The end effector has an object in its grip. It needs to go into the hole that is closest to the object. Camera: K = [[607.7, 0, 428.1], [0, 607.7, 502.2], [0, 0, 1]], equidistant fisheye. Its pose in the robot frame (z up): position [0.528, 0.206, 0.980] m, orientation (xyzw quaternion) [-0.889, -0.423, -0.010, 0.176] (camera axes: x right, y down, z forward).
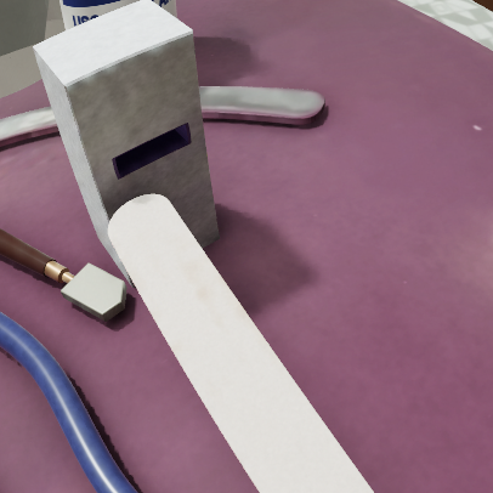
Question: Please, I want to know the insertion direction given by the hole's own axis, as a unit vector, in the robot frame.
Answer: [-1.00, 0.00, 0.00]
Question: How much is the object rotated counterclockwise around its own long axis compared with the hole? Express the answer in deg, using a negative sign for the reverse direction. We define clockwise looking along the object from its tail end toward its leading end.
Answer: 8
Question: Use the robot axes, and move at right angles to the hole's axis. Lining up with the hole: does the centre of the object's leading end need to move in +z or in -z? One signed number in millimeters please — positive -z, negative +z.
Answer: -6.0
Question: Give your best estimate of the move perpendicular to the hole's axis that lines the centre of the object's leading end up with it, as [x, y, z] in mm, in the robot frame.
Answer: [0.0, 13.9, 6.0]
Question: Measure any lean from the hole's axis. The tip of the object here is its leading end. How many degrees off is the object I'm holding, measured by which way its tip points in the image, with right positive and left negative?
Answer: 4°
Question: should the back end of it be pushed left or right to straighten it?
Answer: right
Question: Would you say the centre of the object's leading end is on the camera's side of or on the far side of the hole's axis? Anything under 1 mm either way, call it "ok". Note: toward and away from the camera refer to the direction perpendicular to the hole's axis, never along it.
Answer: far side
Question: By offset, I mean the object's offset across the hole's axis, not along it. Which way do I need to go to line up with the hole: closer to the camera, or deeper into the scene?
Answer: Closer to the camera.
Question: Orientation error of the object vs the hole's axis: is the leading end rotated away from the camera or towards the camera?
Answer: away
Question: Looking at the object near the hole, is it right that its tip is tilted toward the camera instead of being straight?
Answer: No
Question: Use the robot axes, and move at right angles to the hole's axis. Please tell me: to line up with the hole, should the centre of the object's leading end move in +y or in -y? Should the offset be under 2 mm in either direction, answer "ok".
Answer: +y
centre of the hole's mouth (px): [152, 150]
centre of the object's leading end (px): [130, 205]
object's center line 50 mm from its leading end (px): [198, 315]
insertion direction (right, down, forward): [-0.64, -0.76, 0.13]
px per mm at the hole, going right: 3.4
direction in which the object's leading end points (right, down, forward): [-0.58, -0.79, 0.19]
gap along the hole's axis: 11.6 mm
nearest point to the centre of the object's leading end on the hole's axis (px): [168, 168]
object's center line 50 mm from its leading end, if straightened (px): [213, 311]
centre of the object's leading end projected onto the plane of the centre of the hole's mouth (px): [115, 185]
